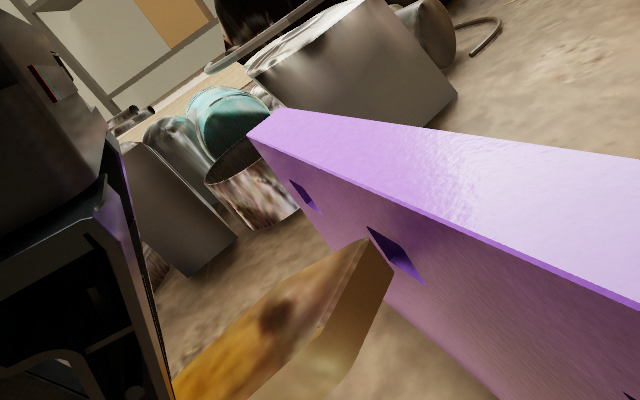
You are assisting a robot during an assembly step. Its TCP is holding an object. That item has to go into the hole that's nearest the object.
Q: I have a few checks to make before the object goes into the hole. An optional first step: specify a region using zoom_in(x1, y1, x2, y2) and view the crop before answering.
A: zoom_in(220, 100, 520, 400)
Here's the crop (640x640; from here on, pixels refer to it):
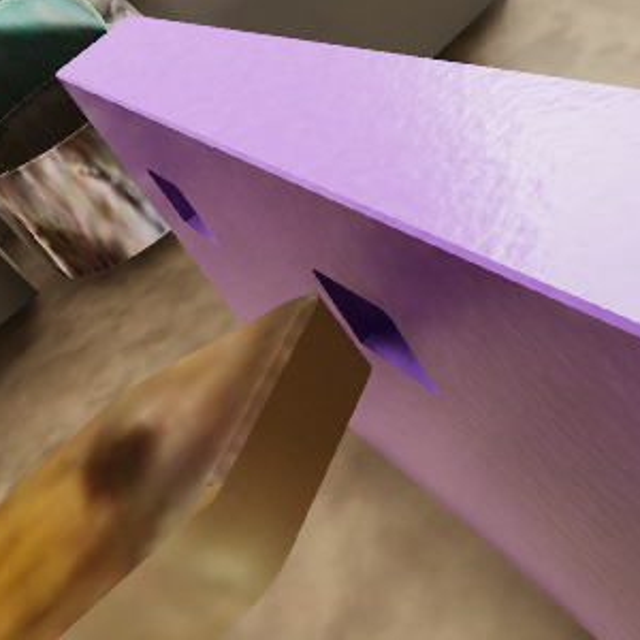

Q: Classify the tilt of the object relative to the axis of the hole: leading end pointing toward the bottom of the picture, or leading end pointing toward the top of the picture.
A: up

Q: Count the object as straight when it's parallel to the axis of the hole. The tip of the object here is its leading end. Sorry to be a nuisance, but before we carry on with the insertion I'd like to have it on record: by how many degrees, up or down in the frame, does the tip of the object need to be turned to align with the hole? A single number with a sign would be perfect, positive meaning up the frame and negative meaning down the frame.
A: -2°

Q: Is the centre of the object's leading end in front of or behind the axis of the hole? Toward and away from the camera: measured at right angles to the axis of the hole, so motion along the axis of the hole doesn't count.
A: in front

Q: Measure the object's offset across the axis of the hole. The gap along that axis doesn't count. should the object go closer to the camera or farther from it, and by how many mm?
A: farther from the camera, 4.4 mm

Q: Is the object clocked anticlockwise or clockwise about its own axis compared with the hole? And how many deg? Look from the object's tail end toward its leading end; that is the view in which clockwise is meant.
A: 1 degree anticlockwise

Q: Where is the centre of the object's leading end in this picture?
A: (343, 326)

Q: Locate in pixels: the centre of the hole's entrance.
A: (373, 329)

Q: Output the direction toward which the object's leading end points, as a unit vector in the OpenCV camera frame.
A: [0.73, -0.66, 0.15]

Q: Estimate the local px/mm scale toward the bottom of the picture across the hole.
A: 8.0

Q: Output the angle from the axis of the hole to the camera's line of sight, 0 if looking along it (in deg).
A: 78

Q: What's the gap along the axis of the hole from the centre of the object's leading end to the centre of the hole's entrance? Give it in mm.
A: 3.4 mm

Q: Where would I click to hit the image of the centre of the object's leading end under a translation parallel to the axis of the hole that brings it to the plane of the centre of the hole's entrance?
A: (363, 308)

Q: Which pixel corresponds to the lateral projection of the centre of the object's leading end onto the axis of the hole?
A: (353, 347)
